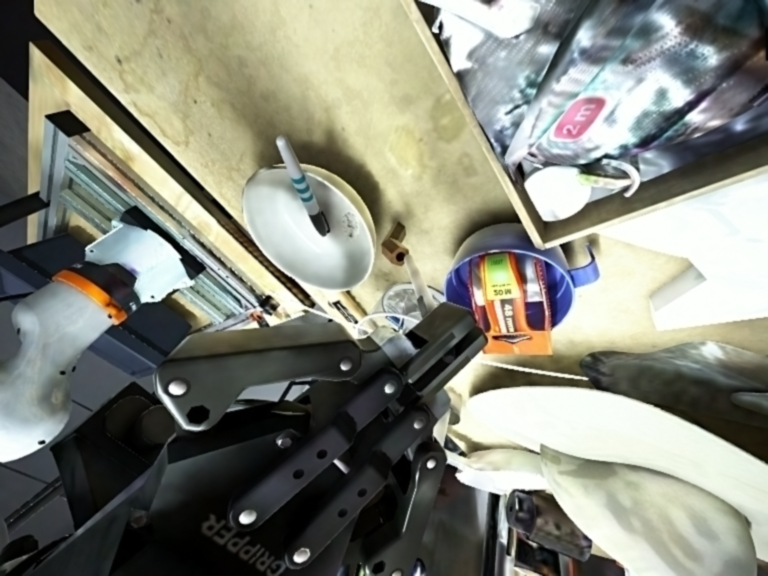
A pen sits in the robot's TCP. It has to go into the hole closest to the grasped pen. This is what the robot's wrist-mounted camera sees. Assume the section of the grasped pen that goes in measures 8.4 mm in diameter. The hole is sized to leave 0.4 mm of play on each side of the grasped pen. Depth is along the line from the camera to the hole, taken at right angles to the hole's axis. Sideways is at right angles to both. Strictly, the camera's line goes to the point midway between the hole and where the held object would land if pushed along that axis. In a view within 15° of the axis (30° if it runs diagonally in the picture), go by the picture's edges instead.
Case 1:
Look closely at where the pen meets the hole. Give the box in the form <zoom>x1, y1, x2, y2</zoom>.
<zoom>360, 200, 460, 300</zoom>
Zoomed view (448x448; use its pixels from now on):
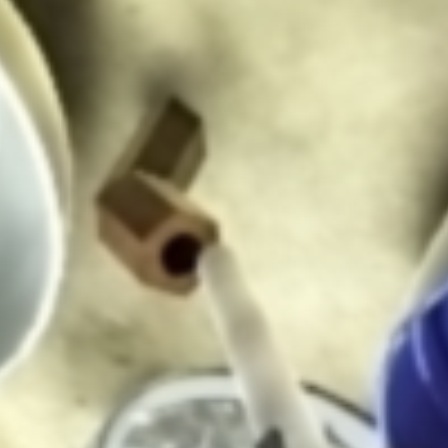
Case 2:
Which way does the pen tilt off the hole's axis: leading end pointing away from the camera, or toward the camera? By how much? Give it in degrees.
away, 18.2°
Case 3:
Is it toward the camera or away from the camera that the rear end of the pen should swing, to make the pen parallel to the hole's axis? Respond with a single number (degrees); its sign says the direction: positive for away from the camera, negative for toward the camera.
18.2
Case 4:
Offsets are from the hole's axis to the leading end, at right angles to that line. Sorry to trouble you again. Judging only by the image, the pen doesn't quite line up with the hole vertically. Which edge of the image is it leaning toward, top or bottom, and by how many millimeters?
Top, 3 mm
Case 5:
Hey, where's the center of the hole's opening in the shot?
[181, 255]
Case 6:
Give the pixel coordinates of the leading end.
[218, 264]
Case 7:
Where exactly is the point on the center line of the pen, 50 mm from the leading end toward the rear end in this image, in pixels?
[254, 352]
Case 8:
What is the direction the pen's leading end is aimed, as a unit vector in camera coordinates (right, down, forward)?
[-0.03, -0.37, 0.93]
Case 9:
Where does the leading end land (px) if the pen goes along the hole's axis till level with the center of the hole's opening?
[190, 239]
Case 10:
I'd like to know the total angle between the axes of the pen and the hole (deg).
19.8°
